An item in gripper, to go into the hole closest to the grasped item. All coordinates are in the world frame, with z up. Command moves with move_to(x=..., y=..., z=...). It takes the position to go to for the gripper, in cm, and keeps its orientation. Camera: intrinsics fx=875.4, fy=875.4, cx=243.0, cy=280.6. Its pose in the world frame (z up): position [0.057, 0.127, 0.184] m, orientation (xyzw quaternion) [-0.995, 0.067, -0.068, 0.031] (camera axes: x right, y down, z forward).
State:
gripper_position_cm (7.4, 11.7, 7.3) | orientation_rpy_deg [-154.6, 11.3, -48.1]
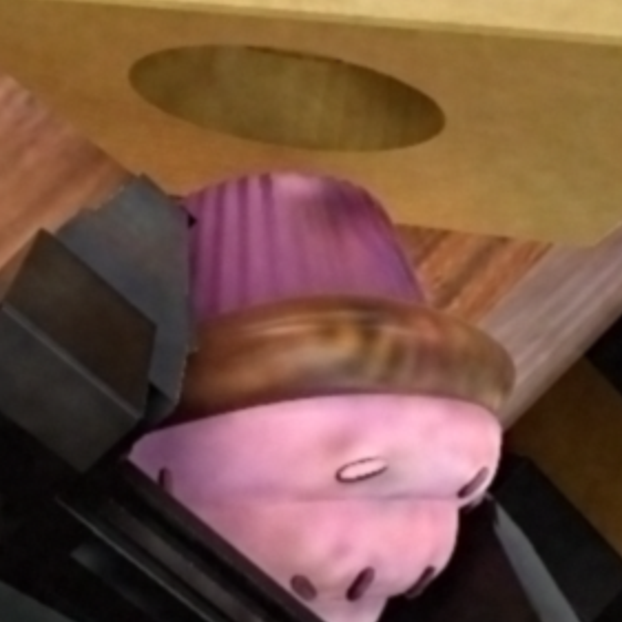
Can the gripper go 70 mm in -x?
move_to(x=0.4, y=11.7, z=7.3)

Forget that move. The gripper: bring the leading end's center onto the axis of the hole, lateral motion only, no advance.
move_to(x=7.3, y=11.7, z=8.0)
